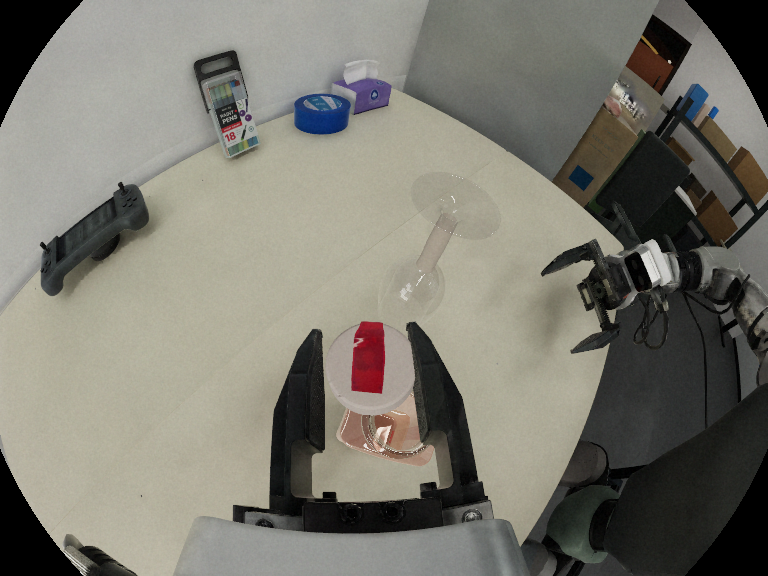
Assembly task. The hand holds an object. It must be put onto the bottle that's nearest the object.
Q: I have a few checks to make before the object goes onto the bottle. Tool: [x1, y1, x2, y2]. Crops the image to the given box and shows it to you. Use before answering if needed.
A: [220, 260, 460, 500]
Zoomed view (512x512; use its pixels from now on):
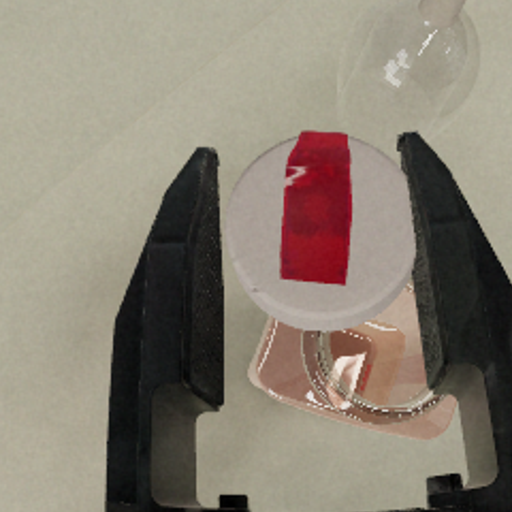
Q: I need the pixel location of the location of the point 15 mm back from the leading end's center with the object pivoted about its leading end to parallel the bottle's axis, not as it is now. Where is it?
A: (335, 219)
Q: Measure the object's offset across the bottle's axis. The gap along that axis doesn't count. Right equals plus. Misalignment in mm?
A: -18.9 mm
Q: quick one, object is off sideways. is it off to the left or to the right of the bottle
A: to the left
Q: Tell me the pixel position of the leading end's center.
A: (324, 238)
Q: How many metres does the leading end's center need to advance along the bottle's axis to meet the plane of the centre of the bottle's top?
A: 0.0104 m
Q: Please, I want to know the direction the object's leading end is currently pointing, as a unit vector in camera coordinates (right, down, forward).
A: [-0.01, 0.51, 0.86]
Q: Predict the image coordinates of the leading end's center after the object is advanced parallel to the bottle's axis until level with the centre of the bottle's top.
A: (317, 249)
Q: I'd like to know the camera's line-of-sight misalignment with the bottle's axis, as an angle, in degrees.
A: 15.8 degrees
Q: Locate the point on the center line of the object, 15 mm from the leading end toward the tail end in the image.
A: (322, 219)
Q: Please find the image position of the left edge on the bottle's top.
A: (321, 338)
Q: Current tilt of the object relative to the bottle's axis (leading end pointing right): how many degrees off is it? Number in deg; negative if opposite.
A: 9.9
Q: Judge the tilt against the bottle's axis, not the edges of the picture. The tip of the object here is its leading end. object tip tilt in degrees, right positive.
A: 9.9
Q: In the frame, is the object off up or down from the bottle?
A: up
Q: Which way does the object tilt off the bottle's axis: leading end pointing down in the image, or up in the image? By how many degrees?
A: Up, 0.3 degrees
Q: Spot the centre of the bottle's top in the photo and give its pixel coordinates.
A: (400, 339)
